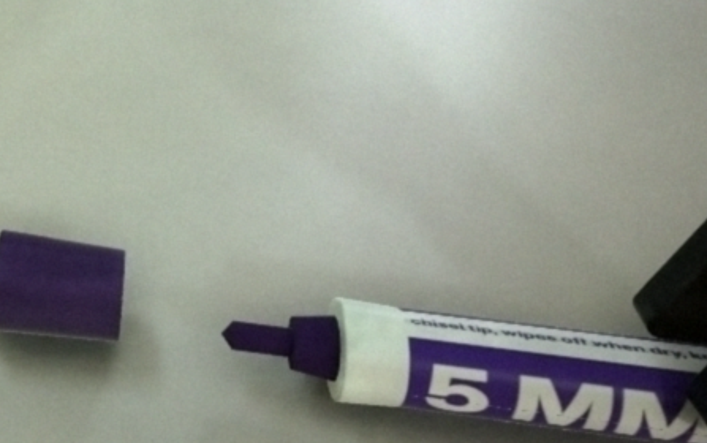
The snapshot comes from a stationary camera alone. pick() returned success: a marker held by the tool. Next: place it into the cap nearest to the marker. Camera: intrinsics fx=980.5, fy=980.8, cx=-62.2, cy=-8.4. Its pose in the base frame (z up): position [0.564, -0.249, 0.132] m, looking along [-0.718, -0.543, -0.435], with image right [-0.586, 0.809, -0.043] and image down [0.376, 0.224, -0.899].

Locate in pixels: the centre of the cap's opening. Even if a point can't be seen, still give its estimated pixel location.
x=123, y=295
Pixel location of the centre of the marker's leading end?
x=220, y=333
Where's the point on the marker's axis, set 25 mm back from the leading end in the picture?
x=370, y=352
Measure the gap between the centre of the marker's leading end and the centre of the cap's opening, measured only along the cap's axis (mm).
17
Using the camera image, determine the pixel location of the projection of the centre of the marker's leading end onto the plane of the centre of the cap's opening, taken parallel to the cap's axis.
x=121, y=320
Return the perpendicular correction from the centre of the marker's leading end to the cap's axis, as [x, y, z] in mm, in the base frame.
[-6.0, -2.6, -0.3]
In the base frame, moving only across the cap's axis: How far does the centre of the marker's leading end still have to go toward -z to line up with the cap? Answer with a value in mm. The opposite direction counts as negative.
0
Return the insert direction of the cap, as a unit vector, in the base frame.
[0.40, -0.92, 0.01]
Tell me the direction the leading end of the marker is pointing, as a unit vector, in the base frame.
[0.41, -0.91, 0.02]
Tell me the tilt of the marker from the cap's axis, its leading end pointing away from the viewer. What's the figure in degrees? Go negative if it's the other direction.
-1
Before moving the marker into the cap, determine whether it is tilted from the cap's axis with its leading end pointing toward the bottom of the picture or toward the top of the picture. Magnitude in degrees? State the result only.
0°
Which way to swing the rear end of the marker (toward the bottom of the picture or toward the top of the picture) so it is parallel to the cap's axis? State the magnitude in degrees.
0°
